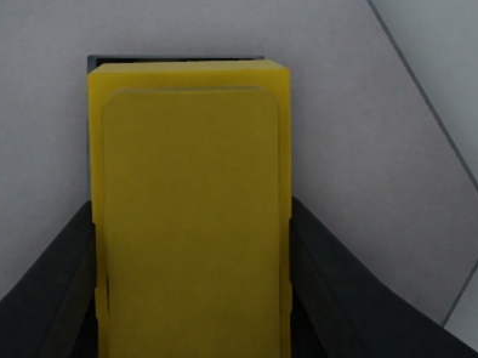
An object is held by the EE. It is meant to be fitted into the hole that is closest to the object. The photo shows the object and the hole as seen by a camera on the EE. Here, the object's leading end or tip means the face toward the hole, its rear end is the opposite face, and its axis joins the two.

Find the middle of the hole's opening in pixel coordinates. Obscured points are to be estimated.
(175, 225)

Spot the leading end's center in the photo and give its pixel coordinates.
(190, 228)

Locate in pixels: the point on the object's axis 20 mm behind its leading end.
(193, 272)

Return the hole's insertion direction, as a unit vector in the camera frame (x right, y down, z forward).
[-0.01, 0.02, 1.00]

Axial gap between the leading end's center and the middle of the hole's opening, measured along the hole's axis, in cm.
Unclear from nearly end-on: roughly 0.00 to 0.90 cm. A side view would settle it.

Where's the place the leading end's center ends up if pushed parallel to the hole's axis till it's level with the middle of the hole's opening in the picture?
(189, 222)

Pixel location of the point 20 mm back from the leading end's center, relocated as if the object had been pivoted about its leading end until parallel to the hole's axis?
(193, 258)

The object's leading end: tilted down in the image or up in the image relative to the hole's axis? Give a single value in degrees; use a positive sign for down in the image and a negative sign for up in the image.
-6

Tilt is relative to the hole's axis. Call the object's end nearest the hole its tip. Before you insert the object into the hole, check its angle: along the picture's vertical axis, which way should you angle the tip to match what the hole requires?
Down

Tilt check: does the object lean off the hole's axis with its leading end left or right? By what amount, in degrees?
0 deg

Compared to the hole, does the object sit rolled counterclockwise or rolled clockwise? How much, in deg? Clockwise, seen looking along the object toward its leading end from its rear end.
counterclockwise, 1 deg

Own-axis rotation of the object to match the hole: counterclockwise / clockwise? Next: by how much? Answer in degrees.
clockwise, 1 deg

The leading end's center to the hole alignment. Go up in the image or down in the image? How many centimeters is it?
down, 0.05 cm
